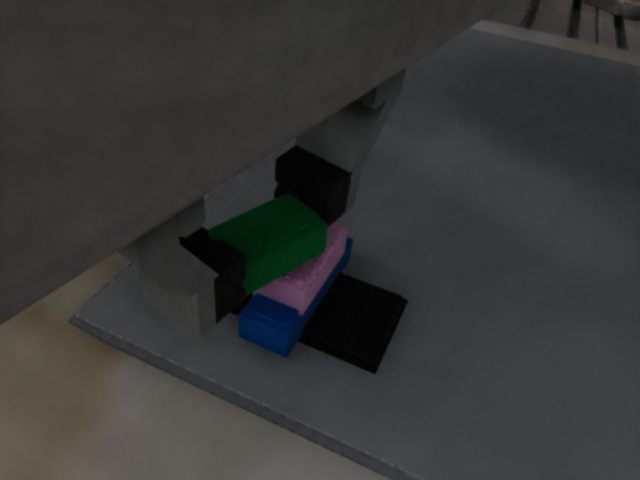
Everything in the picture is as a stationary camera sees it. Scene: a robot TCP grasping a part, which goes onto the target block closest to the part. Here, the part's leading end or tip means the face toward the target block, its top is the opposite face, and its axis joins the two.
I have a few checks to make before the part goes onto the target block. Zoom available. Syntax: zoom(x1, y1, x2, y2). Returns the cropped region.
zoom(110, 110, 440, 440)
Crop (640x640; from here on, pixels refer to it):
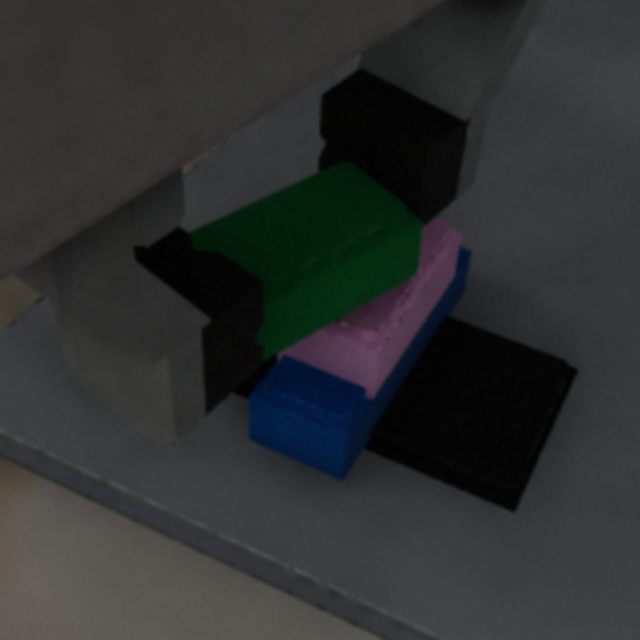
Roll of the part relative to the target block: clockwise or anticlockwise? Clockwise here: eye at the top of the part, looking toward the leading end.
Clockwise
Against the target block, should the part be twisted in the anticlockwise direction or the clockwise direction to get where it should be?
anticlockwise
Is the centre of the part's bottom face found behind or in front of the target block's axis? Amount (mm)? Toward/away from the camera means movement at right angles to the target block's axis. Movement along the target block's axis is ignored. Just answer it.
16 mm in front
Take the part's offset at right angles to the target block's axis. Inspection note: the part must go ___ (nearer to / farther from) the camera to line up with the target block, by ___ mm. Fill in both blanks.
Farther from, 16 mm
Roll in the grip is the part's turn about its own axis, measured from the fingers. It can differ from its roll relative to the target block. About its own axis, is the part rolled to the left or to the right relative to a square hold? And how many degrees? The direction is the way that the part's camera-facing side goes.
12° left
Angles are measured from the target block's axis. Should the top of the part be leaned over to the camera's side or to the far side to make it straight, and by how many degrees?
To the far side, 3 degrees.
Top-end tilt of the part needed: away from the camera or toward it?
The top end needs tilting 3° away from the camera.
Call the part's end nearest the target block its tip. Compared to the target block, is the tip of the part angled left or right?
Right.
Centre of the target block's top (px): (376, 260)
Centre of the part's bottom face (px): (291, 290)
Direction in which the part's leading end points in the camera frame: [-0.07, 0.74, 0.67]
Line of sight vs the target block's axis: 50°
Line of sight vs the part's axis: 45°
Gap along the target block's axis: 7 mm
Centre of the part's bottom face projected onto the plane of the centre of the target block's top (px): (289, 326)
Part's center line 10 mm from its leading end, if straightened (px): (292, 232)
